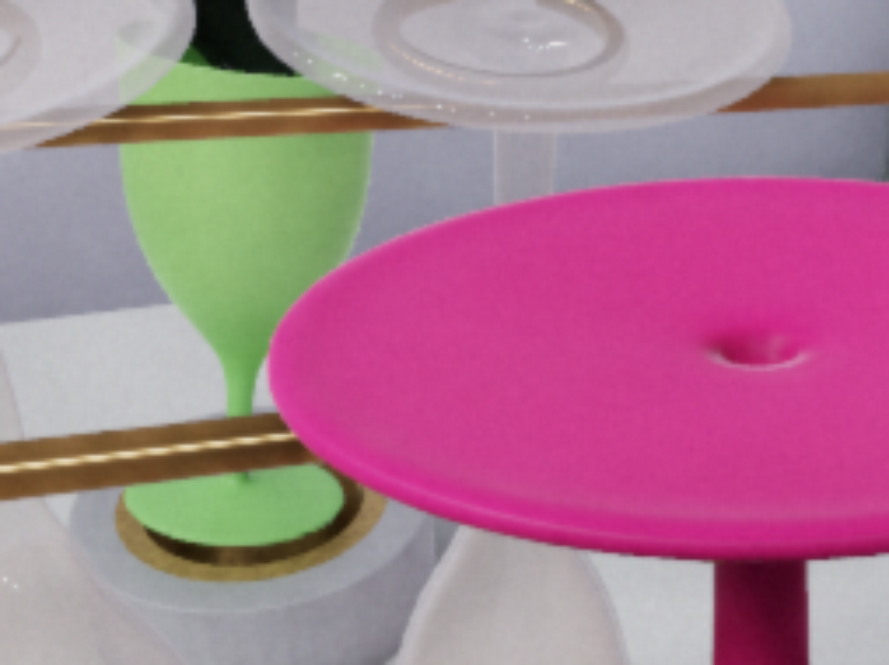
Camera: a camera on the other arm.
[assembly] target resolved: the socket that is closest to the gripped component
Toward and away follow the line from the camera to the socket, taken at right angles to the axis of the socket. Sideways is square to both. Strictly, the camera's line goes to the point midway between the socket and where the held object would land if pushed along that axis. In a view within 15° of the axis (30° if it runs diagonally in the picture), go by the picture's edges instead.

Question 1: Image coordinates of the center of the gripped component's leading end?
[236, 497]

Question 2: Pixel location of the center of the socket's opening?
[254, 499]

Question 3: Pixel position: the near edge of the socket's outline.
[264, 564]

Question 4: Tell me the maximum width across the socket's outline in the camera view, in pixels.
225 px

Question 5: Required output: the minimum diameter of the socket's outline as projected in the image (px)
124 px

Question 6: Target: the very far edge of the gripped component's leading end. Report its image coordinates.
[228, 451]

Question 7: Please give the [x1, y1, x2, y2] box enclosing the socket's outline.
[140, 438, 364, 566]

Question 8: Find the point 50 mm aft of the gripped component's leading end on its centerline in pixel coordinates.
[241, 372]

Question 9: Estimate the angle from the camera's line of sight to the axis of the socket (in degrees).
54°

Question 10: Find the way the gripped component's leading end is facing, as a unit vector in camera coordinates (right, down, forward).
[-0.17, 0.90, 0.39]

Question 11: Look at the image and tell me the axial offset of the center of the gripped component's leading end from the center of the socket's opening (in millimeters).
9.1 mm

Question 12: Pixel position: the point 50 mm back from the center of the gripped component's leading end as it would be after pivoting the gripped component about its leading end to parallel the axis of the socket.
[219, 382]

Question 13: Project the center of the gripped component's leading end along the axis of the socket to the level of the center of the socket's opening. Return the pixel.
[239, 517]

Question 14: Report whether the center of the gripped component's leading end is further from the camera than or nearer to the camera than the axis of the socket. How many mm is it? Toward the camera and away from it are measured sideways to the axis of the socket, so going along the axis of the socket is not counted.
Hard to tell from this view: somewhere between 12.0 mm nearer and 2.0 mm nearer. I'd look again from closer, or from another side.

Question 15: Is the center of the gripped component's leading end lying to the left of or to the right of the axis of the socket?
left

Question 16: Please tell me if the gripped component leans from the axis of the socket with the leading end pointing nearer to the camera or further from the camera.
nearer
